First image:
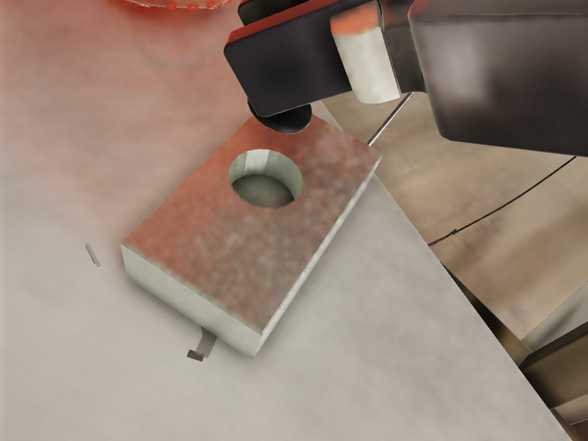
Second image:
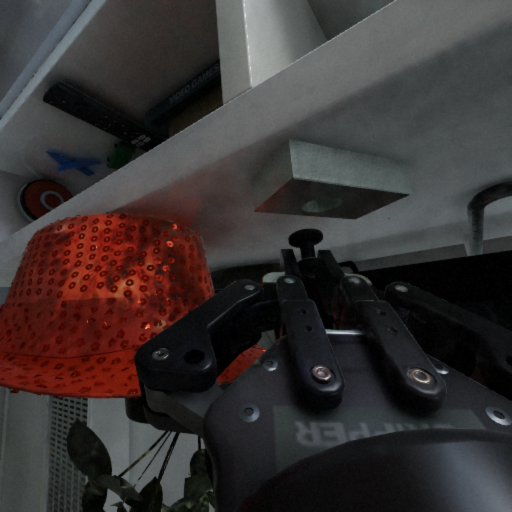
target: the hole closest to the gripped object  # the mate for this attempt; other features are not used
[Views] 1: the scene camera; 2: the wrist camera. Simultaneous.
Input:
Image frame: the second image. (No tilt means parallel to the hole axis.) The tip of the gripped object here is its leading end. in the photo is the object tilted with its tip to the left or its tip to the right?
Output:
left

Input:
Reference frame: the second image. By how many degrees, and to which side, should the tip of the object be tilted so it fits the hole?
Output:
2.4° to the right

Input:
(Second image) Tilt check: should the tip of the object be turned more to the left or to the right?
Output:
right

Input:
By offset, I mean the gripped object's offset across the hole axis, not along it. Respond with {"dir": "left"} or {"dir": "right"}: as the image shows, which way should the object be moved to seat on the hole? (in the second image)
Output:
{"dir": "right"}

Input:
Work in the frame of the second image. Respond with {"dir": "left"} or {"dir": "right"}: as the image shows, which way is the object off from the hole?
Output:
{"dir": "left"}

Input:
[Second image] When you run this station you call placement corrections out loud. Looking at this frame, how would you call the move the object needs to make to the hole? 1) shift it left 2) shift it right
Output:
2

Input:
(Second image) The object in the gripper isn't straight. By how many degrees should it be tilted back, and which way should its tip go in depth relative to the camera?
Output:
11.8°, tip toward the camera

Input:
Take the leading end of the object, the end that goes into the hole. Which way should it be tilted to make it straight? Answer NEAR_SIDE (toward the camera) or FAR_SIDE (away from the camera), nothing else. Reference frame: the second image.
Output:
NEAR_SIDE
